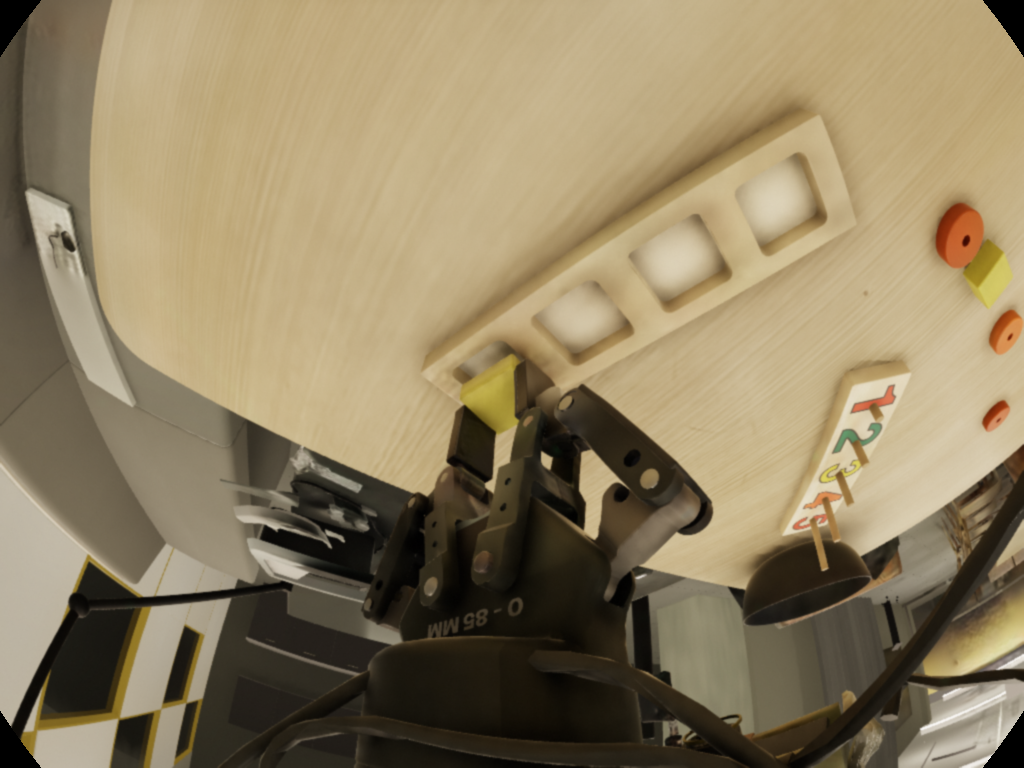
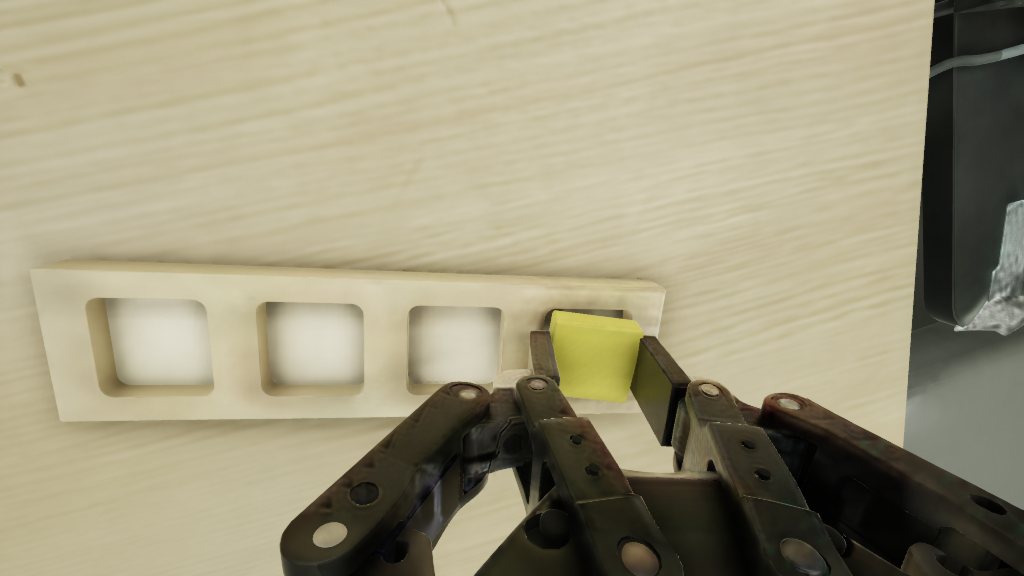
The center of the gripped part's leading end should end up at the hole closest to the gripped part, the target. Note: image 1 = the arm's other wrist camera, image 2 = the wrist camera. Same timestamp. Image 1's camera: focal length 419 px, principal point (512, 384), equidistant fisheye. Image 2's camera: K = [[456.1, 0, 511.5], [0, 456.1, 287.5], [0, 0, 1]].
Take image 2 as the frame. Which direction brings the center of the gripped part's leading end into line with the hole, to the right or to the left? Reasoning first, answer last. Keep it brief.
Leading end at (586, 350), hole at (585, 352)
Gap along the axis ≈ 5.8 mm
Pushed straight in, it lands at (582, 344)
Its miss has a component of 3.2 px to the left
Scale that way ≈ 2.47 px/mm
Offset = 3.2 / 2.47 = 1.3 mm
Answer: Right

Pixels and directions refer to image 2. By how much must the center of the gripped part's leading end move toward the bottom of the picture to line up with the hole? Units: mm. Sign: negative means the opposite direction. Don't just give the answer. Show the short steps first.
Leading end at (586, 350), hole at (585, 352)
Gap along the axis ≈ 5.8 mm
Pushed straight in, it lands at (582, 344)
Its miss has a component of 8.6 px toward the top of the picture
Scale that way ≈ 2.37 px/mm
Offset = 8.6 / 2.37 = 3.6 mm
Answer: 3.6

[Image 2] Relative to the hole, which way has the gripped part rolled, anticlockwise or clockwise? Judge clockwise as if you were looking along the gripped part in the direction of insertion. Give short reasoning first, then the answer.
Across its leading end, its midline runs from (545, 345) to (627, 355)
Matched to the hole, that would run from (545, 347) to (628, 352)
So it's rolled about 4° clockwise
Answer: Clockwise

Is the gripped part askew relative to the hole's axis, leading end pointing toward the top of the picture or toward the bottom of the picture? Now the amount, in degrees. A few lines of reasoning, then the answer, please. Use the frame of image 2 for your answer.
Leading end at (586, 350)
10 mm back along its center line: (592, 363)
If it were straight, that would be at (595, 361)
The difference has a component of 1.4 px toward the bottom of the picture
At about 2.57 px/mm, that's 1.4 / 2.57 = 0.5 mm
Its back end leans asin(0.5 / 10) = 3° that way, so its leading end points toward the top of the picture
Answer: Up, 3°

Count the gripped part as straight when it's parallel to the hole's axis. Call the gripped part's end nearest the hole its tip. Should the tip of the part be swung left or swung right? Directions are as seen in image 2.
It should be swung left.

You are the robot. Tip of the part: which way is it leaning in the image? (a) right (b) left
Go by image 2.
a

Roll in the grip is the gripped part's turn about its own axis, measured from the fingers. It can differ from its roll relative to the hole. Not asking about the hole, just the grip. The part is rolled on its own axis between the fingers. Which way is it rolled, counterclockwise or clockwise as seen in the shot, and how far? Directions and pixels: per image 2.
Clockwise, 6°

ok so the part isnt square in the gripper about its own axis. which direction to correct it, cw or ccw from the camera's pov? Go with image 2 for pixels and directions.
ccw
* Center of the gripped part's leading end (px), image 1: (505, 389)
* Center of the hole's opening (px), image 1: (498, 378)
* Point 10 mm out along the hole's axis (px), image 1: (497, 392)
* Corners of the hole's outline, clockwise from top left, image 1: (448, 373), (500, 337), (550, 382), (497, 412)
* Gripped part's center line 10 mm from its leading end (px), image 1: (504, 402)
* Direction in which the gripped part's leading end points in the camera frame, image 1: [0.02, -0.60, 0.80]
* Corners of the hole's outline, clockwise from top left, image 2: (545, 307), (634, 310), (621, 393), (536, 394)
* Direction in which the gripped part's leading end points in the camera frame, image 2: [-0.03, -0.32, 0.95]
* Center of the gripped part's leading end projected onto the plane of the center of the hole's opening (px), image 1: (506, 380)
